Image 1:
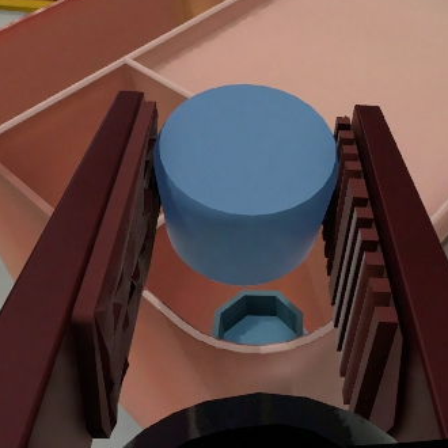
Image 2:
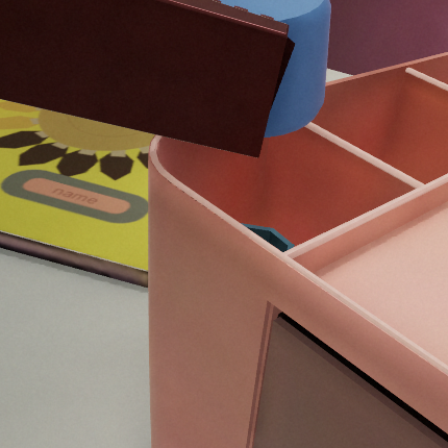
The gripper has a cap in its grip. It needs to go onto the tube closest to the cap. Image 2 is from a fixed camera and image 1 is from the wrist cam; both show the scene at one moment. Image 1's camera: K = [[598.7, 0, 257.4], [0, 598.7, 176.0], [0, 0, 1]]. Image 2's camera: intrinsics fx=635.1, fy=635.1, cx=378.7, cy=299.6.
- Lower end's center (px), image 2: (257, 104)
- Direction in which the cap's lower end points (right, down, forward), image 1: [-0.06, 0.64, 0.77]
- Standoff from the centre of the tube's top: 3.33 cm
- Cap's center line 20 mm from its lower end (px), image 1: (247, 148)
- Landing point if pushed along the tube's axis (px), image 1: (254, 330)
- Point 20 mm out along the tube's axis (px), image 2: (255, 167)
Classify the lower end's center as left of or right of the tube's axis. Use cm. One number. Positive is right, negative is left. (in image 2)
-0.05
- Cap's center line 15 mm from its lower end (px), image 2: (251, 25)
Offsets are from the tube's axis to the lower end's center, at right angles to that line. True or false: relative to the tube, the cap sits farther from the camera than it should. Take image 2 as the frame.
True
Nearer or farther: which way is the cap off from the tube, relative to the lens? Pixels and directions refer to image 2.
Farther
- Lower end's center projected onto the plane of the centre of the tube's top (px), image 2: (246, 246)
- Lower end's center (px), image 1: (242, 225)
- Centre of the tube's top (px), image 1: (257, 327)
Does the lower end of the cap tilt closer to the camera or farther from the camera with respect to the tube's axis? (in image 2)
Farther
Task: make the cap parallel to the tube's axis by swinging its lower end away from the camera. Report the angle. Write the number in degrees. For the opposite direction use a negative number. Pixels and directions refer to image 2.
-7
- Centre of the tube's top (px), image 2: (249, 248)
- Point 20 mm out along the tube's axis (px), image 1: (250, 269)
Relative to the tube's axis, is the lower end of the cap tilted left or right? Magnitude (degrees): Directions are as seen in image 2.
Right, 7 deg
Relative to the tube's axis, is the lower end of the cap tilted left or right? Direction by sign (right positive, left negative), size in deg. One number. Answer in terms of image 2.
7
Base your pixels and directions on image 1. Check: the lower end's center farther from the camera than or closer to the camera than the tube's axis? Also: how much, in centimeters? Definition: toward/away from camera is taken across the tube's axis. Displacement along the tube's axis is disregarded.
Closer, 0.05 cm
